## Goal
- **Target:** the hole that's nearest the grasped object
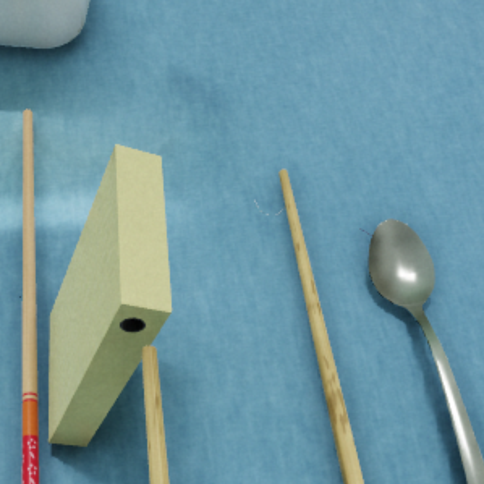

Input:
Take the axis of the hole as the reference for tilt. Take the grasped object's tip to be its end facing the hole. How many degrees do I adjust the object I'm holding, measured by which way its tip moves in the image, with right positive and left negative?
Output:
2°
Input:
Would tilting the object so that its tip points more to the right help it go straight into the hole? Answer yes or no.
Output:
yes
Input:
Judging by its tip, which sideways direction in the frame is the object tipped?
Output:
Left
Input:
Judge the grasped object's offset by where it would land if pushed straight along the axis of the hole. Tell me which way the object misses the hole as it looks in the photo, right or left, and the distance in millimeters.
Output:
Right, 4.0 millimeters
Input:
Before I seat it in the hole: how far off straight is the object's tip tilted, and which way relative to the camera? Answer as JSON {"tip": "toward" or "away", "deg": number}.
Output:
{"tip": "toward", "deg": 10}
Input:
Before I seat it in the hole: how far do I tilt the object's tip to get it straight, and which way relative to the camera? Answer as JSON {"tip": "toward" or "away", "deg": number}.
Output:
{"tip": "away", "deg": 10}
